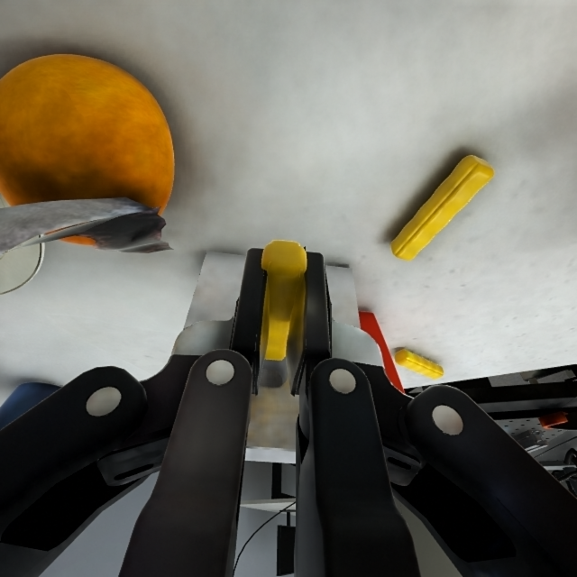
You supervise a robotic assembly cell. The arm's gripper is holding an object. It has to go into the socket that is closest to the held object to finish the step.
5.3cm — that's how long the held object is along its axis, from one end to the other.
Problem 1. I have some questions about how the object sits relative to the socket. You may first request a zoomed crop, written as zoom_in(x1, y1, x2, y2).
zoom_in(160, 240, 350, 430)
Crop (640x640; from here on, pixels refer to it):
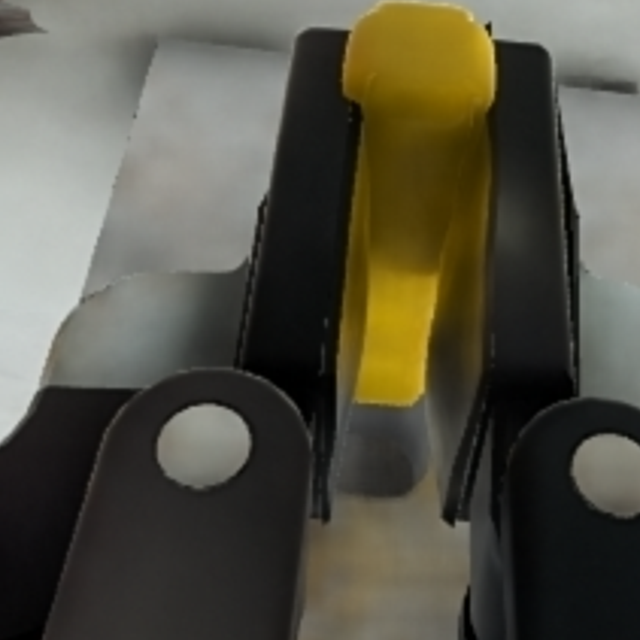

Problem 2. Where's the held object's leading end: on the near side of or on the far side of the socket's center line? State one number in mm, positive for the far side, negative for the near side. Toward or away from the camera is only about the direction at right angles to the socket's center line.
5.6

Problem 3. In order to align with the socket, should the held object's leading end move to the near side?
yes

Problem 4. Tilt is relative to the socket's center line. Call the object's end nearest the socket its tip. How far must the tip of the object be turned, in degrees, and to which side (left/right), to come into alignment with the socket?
2 degrees, left

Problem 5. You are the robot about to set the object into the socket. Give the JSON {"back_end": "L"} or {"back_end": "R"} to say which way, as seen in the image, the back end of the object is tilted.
{"back_end": "L"}
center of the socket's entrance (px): (370, 435)
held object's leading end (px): (382, 360)
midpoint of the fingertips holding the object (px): (413, 118)
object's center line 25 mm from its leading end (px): (399, 240)
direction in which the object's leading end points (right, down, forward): [-0.11, 0.64, 0.76]
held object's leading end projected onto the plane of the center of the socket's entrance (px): (376, 394)
